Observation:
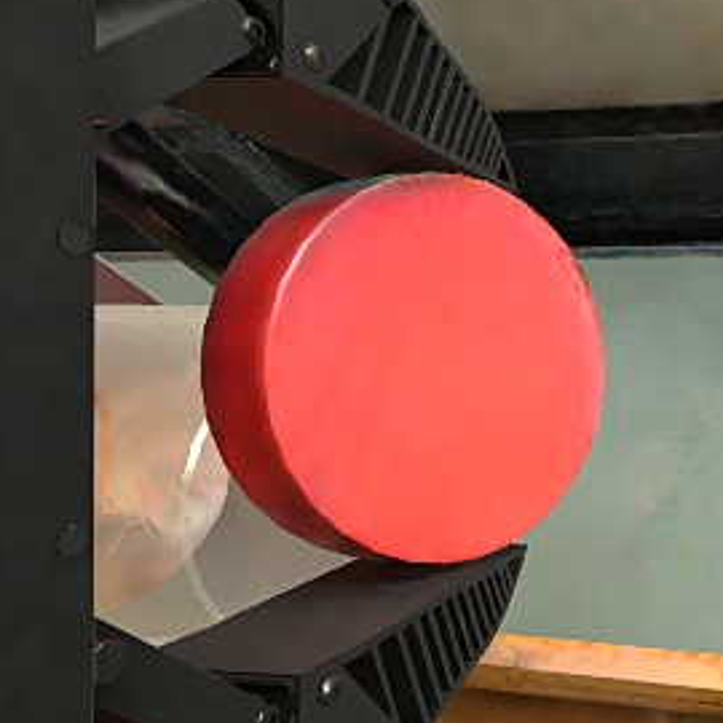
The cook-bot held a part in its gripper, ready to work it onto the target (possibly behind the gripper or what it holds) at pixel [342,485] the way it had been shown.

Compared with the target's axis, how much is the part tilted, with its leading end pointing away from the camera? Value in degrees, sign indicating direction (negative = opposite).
14
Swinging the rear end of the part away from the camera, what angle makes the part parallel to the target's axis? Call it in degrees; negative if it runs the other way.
14
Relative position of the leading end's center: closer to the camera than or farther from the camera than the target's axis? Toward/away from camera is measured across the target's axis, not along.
Closer
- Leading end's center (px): (415, 368)
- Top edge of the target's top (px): (359, 325)
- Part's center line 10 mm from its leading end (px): (450, 368)
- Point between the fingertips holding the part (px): (489, 368)
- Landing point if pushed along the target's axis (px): (341, 366)
